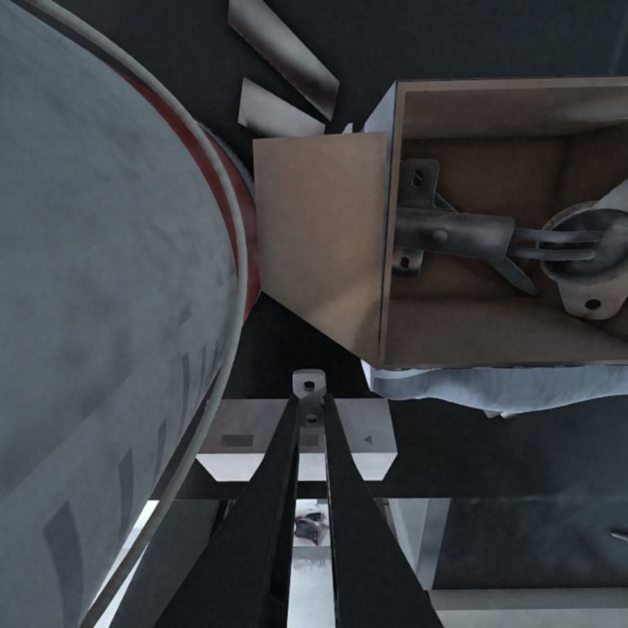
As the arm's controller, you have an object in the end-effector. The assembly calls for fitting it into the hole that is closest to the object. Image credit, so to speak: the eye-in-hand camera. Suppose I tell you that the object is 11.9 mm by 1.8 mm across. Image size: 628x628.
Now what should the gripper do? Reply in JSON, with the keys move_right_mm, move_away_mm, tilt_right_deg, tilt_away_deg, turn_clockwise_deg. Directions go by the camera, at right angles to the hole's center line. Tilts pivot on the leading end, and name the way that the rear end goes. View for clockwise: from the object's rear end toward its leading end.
{"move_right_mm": -4.7, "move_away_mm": 3.1, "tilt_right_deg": 1, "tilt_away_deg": -4, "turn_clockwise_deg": -1}

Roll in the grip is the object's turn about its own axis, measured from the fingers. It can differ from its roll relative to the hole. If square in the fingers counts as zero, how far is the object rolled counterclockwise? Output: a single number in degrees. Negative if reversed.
0

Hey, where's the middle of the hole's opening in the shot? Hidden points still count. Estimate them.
(302, 440)

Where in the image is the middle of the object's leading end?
(312, 426)

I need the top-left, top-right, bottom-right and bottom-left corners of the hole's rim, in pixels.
(287, 434), (318, 434), (319, 446), (286, 446)

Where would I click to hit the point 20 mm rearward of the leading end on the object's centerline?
(310, 401)

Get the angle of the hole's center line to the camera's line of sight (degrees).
20°

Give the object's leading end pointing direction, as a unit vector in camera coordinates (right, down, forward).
[0.03, 0.74, 0.68]

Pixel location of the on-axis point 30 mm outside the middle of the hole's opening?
(300, 412)

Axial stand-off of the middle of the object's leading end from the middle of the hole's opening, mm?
23 mm

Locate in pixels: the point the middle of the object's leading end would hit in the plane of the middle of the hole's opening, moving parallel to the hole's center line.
(312, 446)

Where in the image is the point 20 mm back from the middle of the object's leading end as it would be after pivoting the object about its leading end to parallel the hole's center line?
(311, 404)
